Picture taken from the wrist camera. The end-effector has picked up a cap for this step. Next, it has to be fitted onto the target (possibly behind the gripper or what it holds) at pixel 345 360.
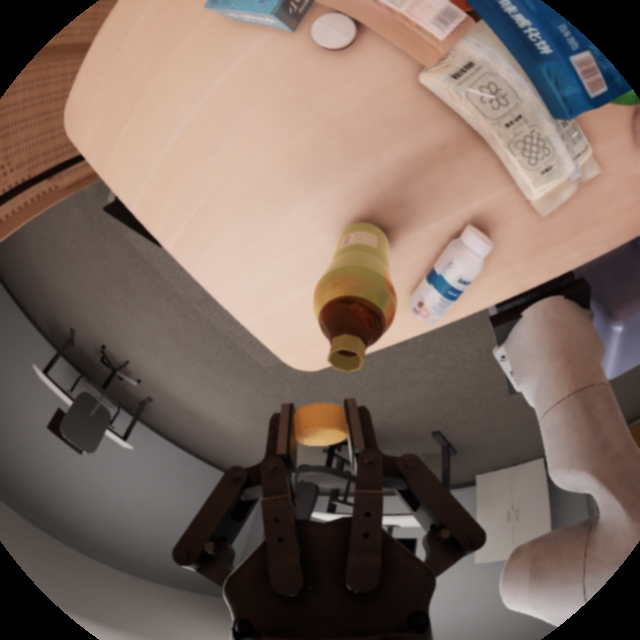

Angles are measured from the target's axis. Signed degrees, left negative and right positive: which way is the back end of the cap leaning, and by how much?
+15°

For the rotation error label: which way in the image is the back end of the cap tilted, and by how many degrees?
Right, 15°

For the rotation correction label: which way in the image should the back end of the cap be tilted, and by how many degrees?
Left, 15°

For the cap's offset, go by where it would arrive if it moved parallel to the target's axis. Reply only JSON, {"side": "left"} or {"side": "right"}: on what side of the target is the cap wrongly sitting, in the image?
{"side": "left"}

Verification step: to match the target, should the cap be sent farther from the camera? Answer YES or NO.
NO

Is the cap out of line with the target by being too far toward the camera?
No
